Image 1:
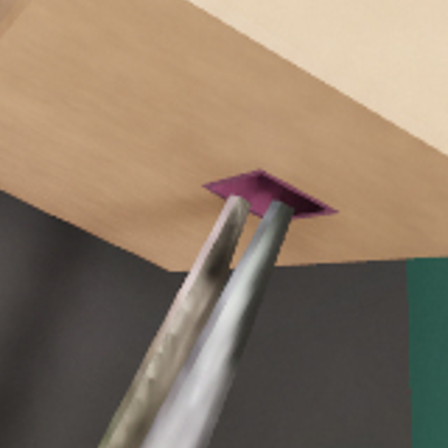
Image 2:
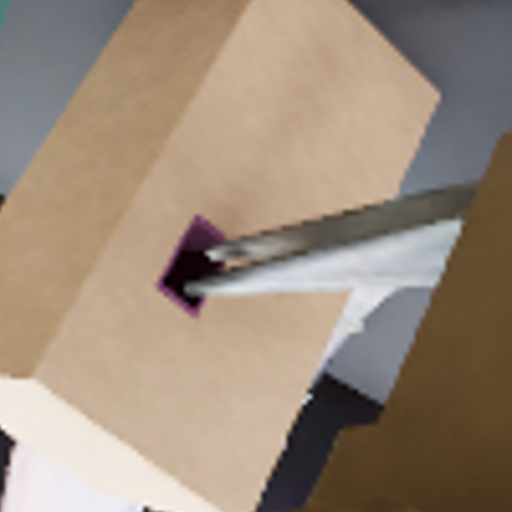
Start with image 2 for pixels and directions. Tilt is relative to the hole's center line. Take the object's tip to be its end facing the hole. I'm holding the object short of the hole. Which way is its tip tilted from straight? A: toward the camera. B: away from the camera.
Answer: A
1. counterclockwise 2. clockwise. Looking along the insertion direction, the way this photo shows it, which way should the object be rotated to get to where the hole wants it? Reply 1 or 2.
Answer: 1
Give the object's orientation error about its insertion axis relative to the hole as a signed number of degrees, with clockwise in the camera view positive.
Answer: 11°
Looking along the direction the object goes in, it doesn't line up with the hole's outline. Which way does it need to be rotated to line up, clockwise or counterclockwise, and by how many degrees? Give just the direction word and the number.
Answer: counterclockwise 11
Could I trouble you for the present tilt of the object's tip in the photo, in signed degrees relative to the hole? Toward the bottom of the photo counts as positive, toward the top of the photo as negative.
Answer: +6°
